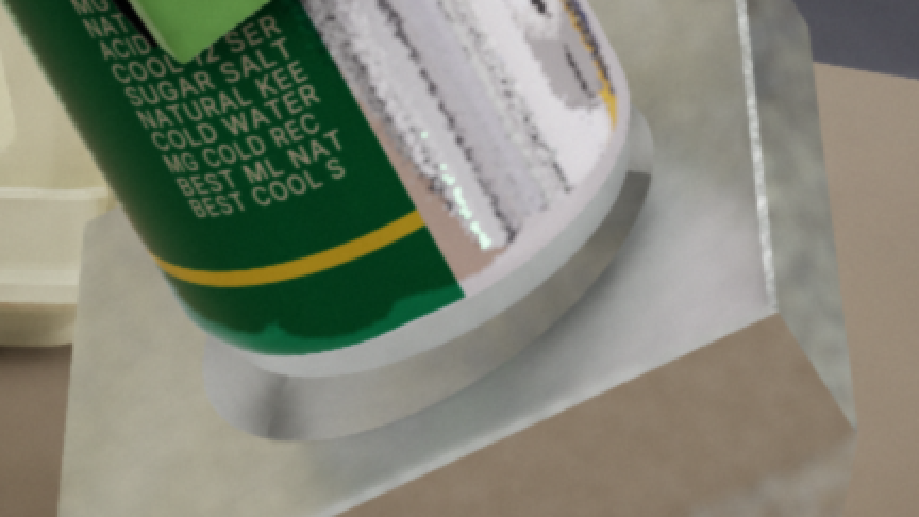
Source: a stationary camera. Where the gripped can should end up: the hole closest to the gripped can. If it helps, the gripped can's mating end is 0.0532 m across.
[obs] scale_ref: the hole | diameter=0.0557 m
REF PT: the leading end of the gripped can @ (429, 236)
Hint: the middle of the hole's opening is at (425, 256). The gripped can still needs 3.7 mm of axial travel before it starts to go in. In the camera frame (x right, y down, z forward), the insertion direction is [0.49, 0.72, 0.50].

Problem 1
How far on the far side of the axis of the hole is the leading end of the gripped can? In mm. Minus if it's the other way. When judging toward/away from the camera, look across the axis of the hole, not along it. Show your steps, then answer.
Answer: Leading end at (429, 236), hole at (425, 256)
Gap along the axis ≈ 3.7 mm
Pushed straight in, it lands at (446, 261)
Its miss has a component of 15.6 px nearer to the camera
Scale that way ≈ 4.56 px/mm
Offset = 15.6 / 4.56 = 3.4 mm
So: -3.4
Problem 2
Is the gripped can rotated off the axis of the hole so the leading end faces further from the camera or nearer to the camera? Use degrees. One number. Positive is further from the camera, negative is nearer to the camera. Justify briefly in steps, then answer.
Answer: Leading end at (429, 236)
20 mm back along its center line: (345, 88)
If it were straight, that would be at (334, 98)
The difference has a component of 2.6 px further from the camera
At about 4.36 px/mm, that's 2.6 / 4.36 = 0.6 mm
Its tail end leans asin(0.6 / 20) = 2° that way, so its leading end points nearer to the camera
So: -2
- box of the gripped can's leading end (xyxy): [228, 97, 634, 382]
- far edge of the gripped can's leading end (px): (372, 154)
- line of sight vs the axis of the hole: 61°
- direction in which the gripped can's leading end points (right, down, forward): [0.43, 0.77, 0.47]
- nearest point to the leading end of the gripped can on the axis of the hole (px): (408, 232)
